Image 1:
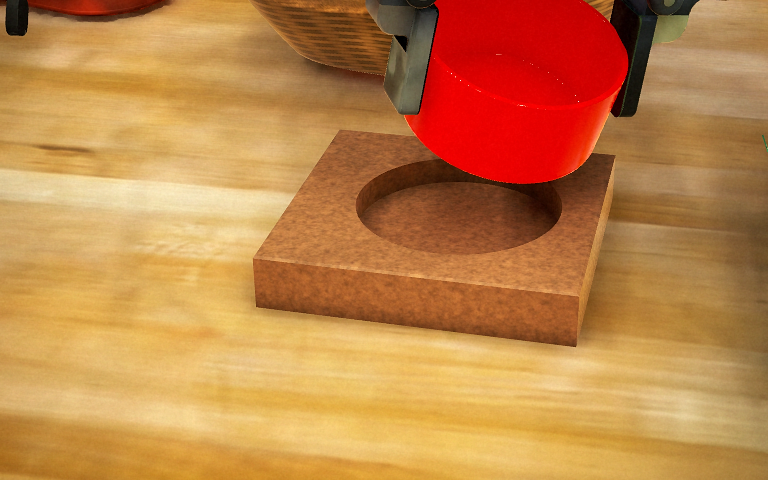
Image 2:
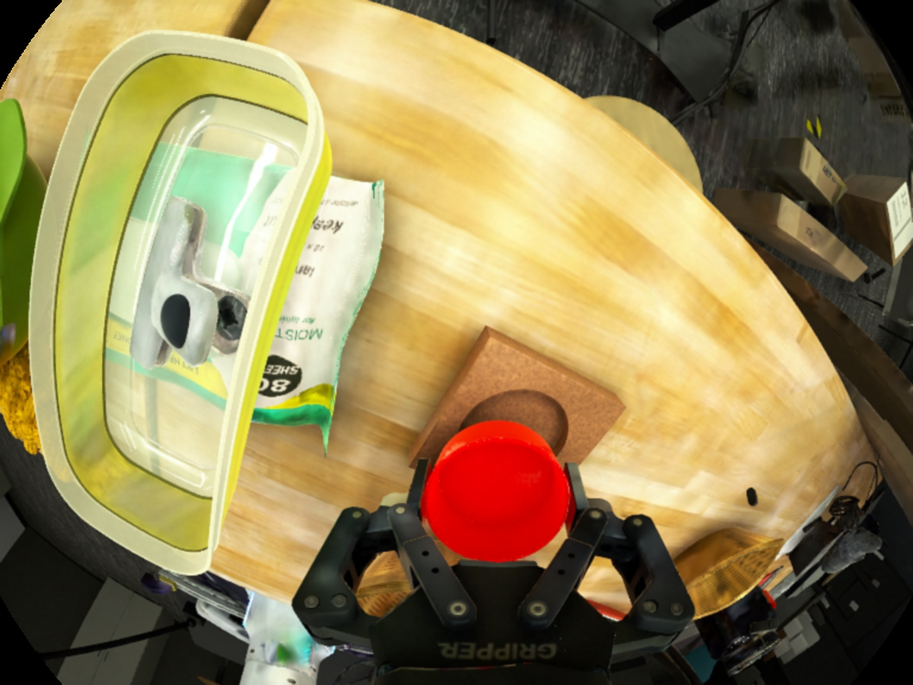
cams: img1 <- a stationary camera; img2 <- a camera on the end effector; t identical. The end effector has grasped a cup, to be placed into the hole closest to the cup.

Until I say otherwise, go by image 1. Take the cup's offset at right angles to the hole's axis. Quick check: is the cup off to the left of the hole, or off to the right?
It's off to the right.

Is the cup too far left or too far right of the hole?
right

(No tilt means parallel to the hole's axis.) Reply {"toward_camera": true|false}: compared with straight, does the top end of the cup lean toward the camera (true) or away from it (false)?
{"toward_camera": true}

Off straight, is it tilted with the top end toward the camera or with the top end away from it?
Top toward

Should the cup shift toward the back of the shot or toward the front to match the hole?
Toward the front

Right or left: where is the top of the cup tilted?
right

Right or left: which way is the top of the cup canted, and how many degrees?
Right, 13 degrees

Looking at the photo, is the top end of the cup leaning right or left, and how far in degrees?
Right, 13°
